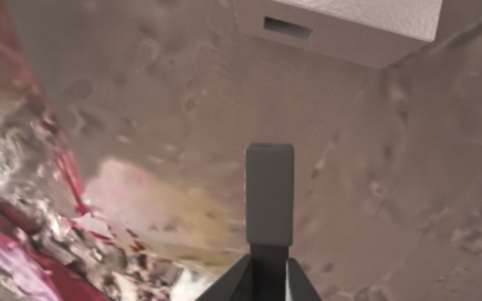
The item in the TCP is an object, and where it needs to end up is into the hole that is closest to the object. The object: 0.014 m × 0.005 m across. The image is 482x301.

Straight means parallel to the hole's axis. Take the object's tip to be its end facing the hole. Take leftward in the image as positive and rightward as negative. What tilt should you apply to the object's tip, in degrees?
-14°
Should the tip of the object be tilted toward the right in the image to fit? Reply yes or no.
yes
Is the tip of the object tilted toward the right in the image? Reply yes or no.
no
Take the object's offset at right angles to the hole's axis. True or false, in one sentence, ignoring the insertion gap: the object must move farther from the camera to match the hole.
False, it must not move farther from the camera.
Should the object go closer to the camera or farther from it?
Closer
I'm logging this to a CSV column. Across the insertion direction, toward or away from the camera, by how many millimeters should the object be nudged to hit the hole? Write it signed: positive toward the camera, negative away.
1.4
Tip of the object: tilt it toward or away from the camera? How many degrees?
Away, 12°
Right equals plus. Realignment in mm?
-3.3 mm
